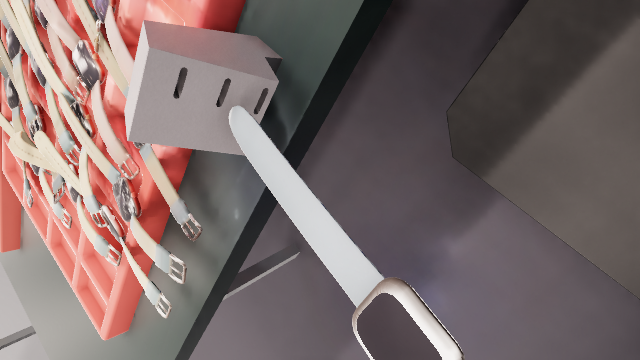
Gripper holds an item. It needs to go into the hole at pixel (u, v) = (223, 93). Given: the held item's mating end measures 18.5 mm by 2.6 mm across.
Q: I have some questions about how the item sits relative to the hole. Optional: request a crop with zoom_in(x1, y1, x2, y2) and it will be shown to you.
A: zoom_in(170, 40, 320, 190)
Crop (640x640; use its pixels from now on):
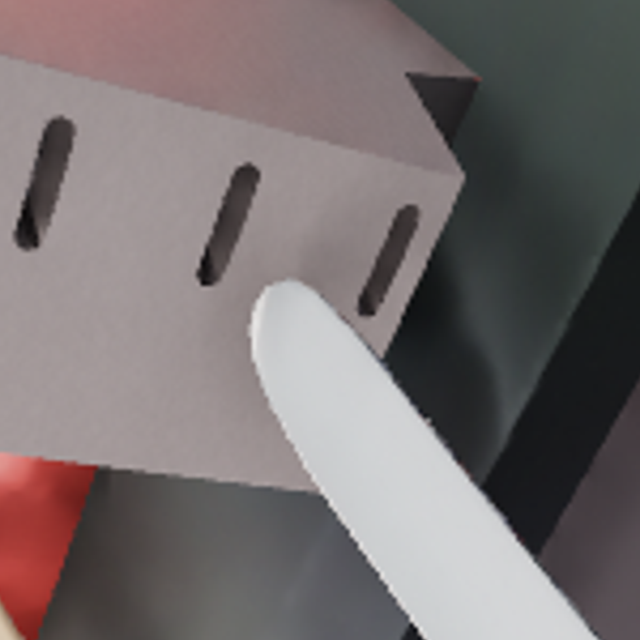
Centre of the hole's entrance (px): (228, 226)
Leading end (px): (262, 304)
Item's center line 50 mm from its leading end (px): (436, 539)
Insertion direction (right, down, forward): [-0.38, -0.70, 0.61]
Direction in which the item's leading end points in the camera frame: [-0.55, -0.67, 0.51]
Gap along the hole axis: 6.8 mm
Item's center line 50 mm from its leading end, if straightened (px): (361, 549)
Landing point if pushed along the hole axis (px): (251, 276)
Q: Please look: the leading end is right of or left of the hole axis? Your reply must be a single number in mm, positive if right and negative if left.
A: 0.4
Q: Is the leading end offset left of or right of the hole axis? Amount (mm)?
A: Right, 0.4 mm
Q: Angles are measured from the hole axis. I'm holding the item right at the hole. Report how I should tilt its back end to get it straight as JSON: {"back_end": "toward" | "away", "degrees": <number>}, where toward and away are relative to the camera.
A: {"back_end": "toward", "degrees": 5}
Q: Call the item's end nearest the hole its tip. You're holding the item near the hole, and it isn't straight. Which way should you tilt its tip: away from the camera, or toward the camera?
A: away
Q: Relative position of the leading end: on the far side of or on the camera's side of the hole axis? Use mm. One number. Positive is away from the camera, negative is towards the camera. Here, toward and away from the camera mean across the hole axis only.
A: 8.9
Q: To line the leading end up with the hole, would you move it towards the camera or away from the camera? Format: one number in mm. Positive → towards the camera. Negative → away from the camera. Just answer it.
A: 8.9
